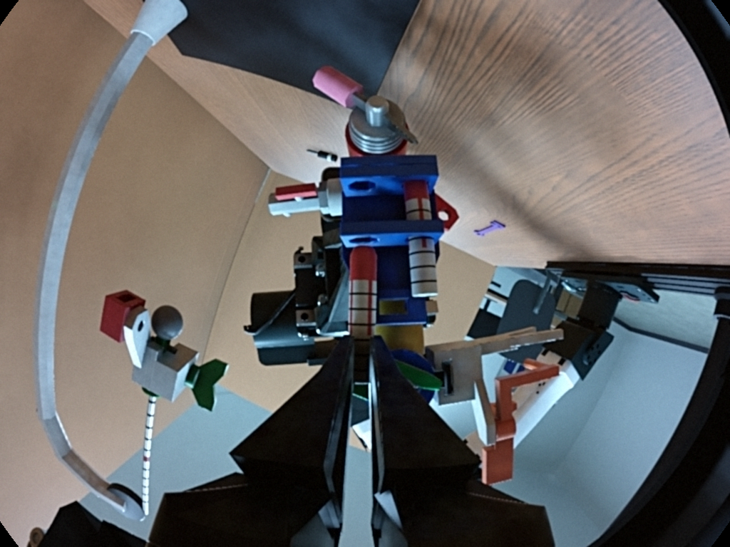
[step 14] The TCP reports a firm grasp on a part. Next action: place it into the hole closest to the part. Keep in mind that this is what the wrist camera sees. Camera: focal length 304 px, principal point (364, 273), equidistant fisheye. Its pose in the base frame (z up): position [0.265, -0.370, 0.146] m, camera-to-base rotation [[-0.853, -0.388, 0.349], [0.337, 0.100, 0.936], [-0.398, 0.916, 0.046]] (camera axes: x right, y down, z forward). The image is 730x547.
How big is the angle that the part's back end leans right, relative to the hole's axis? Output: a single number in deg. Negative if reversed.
-3.5

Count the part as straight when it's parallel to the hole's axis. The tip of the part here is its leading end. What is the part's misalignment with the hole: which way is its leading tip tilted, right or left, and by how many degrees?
Right, 3.5 degrees

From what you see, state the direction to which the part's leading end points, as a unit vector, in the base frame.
[0.41, 0.03, -0.91]

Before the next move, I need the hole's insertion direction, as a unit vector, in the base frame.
[0.46, 0.00, -0.89]

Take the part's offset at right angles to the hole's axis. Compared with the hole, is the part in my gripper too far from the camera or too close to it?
It's too close to the camera.

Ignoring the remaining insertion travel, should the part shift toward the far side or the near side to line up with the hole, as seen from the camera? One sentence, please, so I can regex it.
It should shift toward the far side.

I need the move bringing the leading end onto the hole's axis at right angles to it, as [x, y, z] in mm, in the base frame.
[0.7, 2.9, 0.4]

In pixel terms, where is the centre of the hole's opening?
(364, 240)

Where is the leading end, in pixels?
(363, 246)

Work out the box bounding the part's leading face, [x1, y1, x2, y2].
[352, 244, 375, 249]

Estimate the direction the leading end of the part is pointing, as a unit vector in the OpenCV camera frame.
[0.02, -0.99, 0.13]

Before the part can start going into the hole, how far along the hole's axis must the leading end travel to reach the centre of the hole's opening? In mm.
3 mm

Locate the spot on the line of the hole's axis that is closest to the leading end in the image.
(364, 248)

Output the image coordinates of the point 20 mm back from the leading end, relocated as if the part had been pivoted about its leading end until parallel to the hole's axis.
(366, 305)

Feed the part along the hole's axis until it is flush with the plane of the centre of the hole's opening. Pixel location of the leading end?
(363, 238)

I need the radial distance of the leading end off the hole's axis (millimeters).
3
